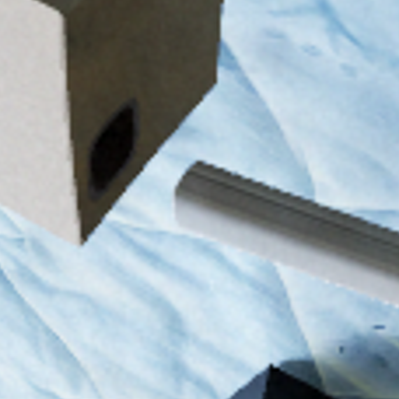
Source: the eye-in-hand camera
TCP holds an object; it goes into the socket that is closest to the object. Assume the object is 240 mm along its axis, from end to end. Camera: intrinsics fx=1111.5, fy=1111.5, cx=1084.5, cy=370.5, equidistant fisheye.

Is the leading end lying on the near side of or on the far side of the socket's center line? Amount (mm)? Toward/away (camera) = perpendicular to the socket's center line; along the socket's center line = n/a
4.4 mm to the near side
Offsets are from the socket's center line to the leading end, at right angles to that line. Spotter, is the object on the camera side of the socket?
Yes
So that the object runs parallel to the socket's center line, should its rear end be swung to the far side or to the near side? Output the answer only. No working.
far side
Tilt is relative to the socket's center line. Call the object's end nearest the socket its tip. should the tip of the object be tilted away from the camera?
no
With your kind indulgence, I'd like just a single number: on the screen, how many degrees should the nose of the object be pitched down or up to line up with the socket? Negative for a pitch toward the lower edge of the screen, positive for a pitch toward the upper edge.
+5°
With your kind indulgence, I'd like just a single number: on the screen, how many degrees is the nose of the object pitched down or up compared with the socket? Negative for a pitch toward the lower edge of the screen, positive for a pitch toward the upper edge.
-5°
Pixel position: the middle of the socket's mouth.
(113, 149)
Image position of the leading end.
(184, 192)
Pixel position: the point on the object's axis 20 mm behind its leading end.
(319, 241)
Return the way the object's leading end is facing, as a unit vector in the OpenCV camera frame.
[-0.88, -0.30, -0.37]
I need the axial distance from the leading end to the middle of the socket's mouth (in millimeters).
14.3
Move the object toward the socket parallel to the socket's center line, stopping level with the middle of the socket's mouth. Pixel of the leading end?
(98, 147)
